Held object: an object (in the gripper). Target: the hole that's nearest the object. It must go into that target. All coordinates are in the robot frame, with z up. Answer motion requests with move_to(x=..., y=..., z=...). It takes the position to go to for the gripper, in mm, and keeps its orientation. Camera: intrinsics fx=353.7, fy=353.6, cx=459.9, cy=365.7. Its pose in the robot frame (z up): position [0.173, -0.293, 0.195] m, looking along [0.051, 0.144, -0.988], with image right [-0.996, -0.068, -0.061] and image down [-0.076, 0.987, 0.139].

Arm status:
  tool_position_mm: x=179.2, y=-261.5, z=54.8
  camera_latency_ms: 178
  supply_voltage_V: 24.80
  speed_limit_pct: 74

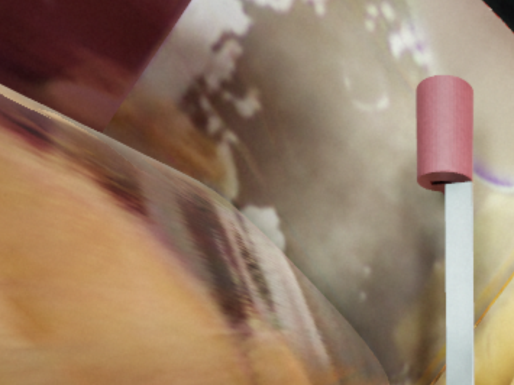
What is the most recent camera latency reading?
178 ms
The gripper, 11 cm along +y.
move_to(x=179.2, y=-151.5, z=54.8)
